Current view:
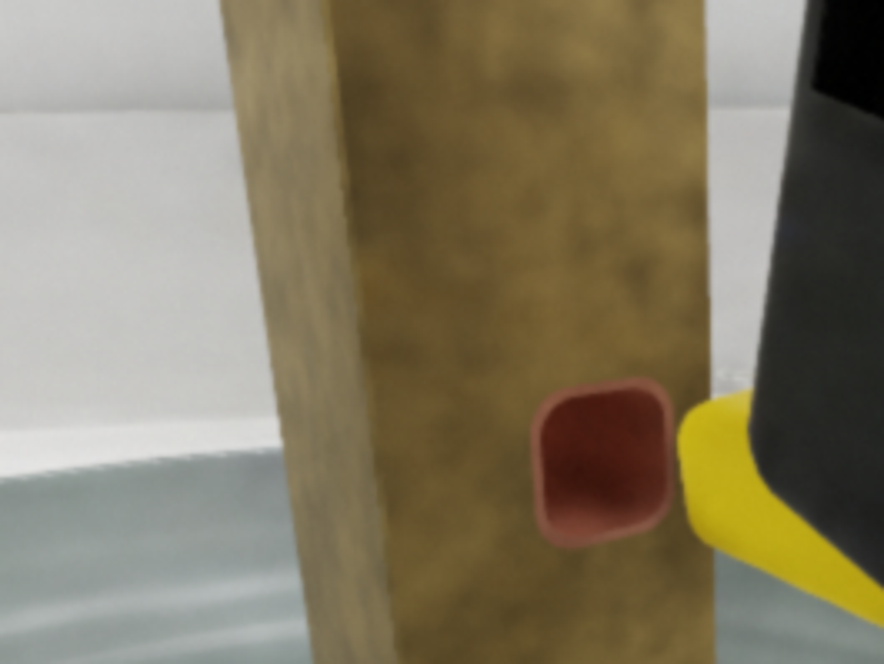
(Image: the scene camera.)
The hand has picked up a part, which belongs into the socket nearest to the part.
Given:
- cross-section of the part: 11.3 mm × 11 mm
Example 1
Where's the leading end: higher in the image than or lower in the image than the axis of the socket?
Higher
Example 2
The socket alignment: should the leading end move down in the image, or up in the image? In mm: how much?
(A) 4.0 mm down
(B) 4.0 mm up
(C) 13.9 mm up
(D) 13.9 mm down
A
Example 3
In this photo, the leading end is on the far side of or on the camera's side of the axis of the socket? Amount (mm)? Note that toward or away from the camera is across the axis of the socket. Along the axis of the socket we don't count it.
3.2 mm to the far side
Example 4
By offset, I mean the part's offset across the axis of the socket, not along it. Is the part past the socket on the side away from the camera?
Yes
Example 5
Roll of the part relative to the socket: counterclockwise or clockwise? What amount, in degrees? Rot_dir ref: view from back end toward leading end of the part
7° counterclockwise
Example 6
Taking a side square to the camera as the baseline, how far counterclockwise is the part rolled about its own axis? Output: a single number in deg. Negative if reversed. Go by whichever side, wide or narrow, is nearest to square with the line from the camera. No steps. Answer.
32
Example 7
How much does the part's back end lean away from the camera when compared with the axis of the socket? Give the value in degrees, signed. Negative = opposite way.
-1
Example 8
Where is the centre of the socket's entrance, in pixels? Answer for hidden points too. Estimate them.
(606, 463)
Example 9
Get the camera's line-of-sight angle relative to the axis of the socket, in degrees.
32
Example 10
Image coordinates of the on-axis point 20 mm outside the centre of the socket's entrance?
(751, 528)
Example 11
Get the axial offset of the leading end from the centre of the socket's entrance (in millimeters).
10.7
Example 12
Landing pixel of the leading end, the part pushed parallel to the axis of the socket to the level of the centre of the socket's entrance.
(654, 430)
